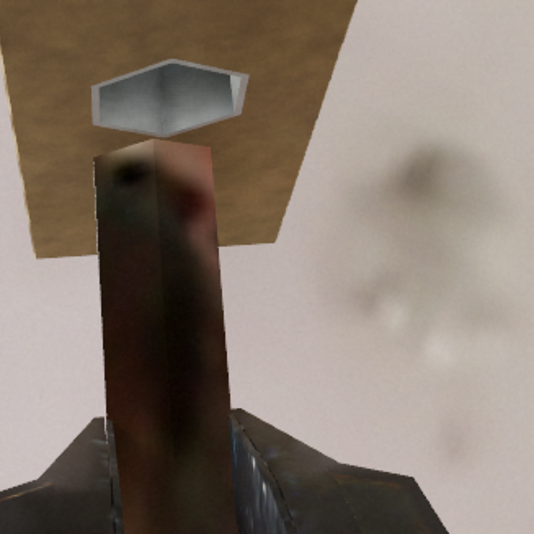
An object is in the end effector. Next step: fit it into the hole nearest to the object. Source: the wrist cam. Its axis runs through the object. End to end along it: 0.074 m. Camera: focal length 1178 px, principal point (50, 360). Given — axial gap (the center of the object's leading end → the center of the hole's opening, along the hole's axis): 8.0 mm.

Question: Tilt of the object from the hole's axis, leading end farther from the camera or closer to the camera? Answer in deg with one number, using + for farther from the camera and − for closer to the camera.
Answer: -2
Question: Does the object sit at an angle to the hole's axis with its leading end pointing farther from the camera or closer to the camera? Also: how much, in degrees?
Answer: 2° closer
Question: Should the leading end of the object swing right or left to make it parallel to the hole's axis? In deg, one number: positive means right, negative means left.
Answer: 1
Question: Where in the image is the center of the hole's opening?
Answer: (168, 100)
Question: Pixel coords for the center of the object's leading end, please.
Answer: (150, 165)
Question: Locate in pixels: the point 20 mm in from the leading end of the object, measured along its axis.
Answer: (167, 328)
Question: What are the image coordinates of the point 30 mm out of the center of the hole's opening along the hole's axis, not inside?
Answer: (190, 340)
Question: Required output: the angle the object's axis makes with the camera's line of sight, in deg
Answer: 66
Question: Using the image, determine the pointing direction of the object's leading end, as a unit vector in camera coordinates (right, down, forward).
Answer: [-0.07, -0.96, 0.26]
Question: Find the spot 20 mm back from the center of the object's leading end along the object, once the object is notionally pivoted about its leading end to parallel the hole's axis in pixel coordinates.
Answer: (164, 326)
